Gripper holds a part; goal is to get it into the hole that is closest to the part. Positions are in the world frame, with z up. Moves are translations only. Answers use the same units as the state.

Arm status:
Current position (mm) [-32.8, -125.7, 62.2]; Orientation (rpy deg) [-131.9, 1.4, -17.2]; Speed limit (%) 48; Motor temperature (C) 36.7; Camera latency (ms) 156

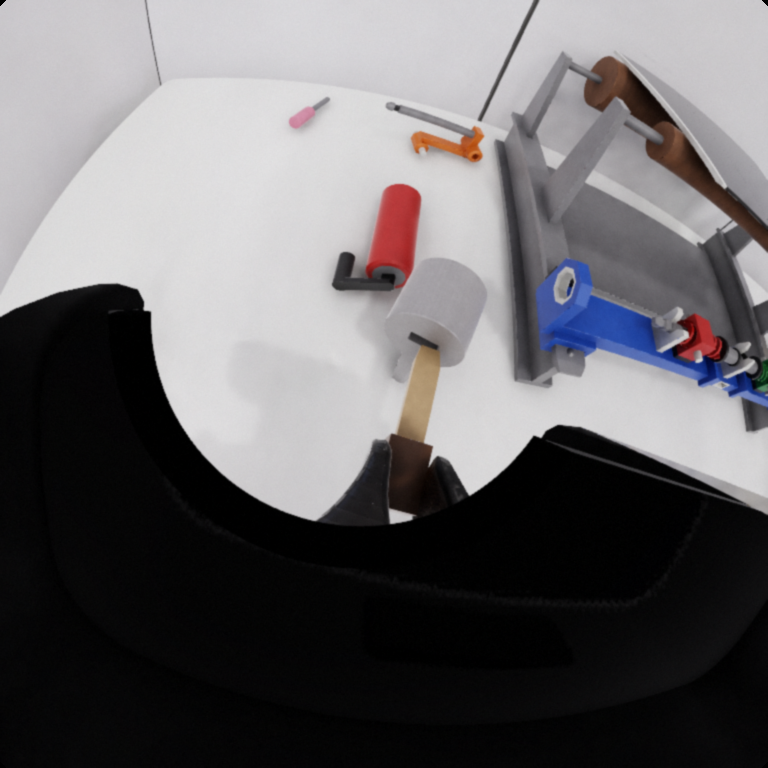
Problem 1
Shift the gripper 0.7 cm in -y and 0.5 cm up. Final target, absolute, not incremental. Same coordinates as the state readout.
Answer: [-32.8, -132.7, 67.2]
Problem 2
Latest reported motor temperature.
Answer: 36.7 C
